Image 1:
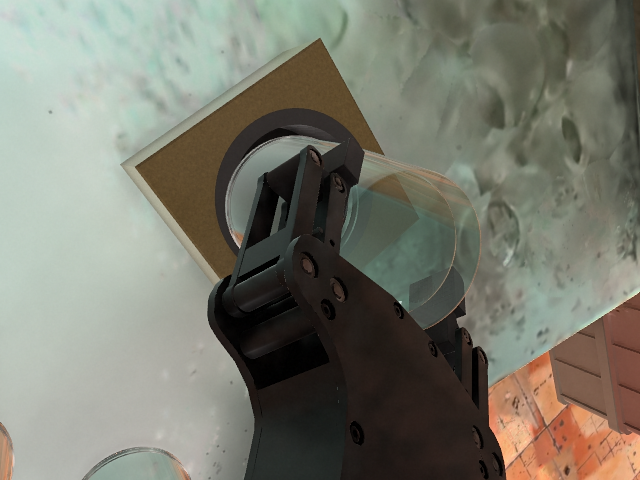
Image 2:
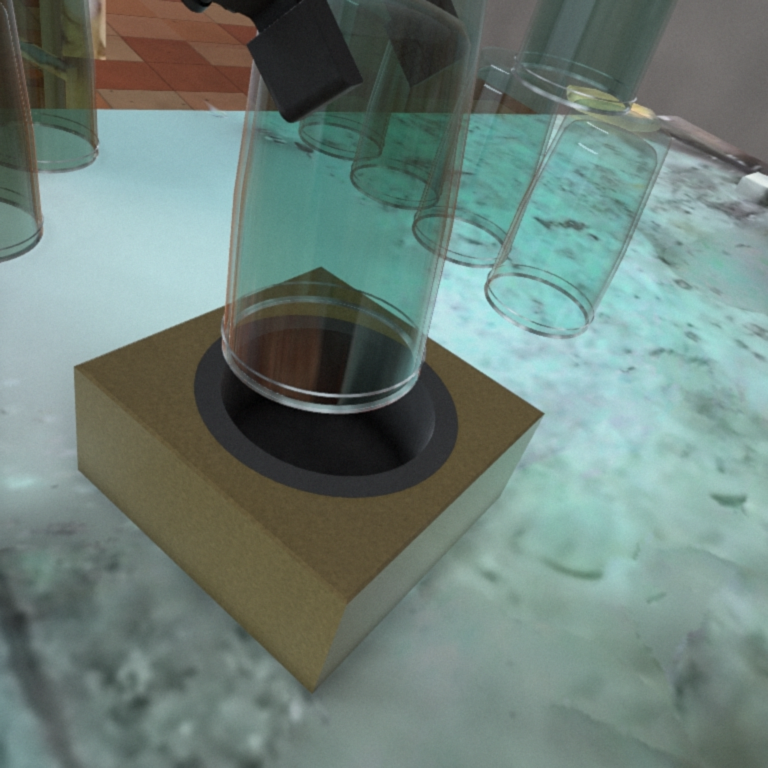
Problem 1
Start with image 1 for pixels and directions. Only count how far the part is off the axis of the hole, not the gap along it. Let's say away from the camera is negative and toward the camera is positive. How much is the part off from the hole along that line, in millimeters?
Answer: +8.5 mm
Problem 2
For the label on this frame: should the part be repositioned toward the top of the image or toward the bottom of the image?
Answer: Top
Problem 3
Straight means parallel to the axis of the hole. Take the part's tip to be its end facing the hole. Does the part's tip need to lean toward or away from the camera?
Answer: It needs to lean toward the camera.
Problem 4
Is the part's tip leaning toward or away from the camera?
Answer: It's leaning away from the camera.
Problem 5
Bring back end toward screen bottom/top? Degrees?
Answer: Toward screen top, 4°
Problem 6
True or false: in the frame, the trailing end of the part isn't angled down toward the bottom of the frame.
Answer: False
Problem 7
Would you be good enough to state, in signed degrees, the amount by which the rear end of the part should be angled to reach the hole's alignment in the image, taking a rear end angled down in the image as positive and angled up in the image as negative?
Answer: -4°
